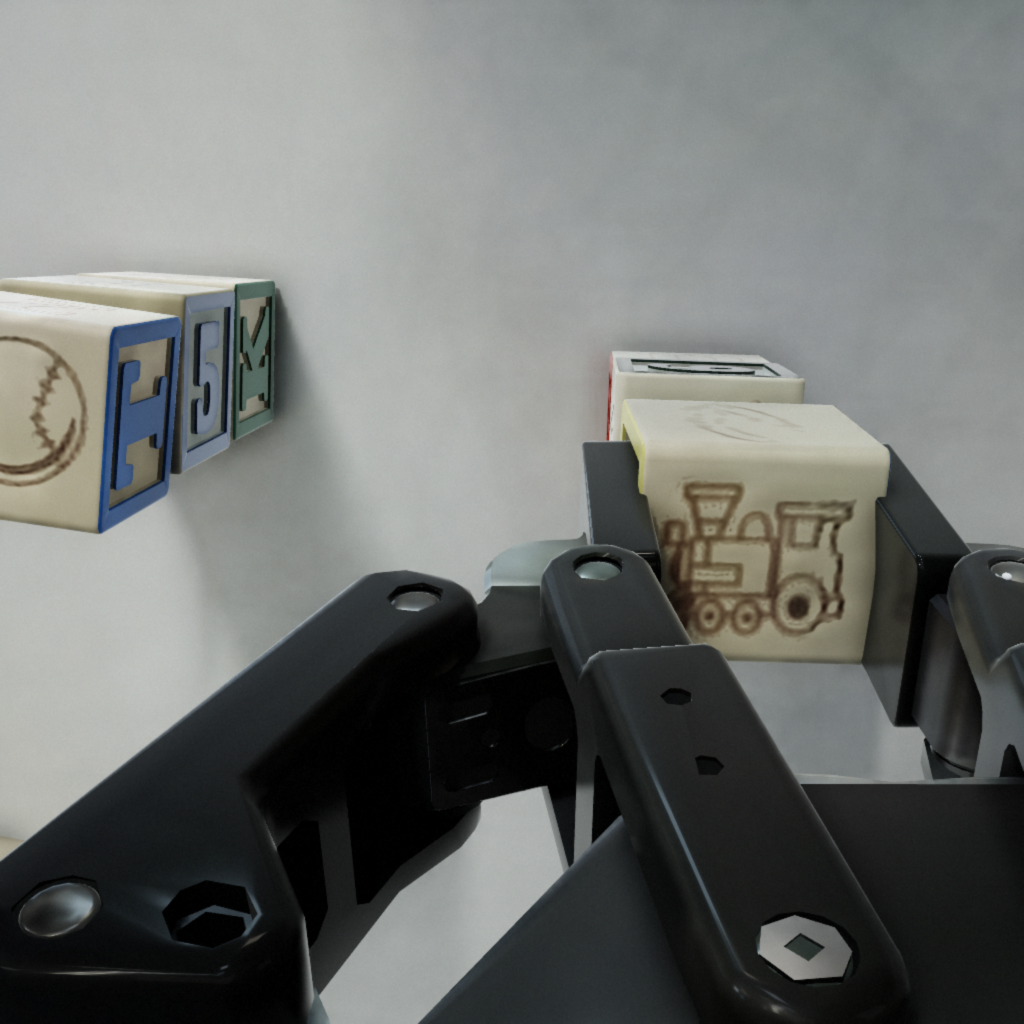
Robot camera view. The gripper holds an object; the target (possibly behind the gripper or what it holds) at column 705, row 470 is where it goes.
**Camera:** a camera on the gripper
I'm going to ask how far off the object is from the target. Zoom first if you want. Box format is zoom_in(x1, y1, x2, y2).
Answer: zoom_in(430, 280, 860, 710)
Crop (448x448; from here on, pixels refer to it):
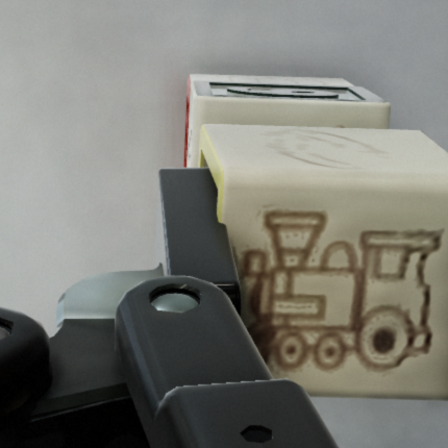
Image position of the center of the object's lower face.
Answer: [301, 224]
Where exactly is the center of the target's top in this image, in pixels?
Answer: [286, 197]
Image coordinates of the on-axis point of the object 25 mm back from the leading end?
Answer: [335, 280]
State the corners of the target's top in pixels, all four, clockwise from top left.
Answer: [194, 94], [393, 102], [376, 299], [184, 289]
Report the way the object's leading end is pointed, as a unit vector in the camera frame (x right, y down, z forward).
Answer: [0.00, -0.28, 0.96]
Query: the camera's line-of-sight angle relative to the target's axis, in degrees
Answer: 11°
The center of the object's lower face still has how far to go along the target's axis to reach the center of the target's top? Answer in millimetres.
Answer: Can't tell exactly from nearly end-on: roughly 4 to 25 mm. A look from the side would help.
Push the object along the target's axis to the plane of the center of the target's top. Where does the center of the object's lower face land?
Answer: [288, 199]
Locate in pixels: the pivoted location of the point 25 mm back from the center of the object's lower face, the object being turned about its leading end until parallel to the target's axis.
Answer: [323, 264]
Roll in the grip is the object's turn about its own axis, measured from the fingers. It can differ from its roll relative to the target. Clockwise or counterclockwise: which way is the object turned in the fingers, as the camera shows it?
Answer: clockwise
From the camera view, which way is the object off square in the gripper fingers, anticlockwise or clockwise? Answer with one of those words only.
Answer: clockwise
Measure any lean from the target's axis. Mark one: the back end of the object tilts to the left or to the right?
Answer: right
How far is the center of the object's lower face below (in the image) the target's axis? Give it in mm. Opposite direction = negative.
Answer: 0.2
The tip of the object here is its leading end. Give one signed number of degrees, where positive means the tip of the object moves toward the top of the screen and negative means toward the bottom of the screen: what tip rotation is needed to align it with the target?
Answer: -5
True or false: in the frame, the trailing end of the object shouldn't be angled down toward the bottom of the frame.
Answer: True
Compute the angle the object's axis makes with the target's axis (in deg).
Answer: 6°
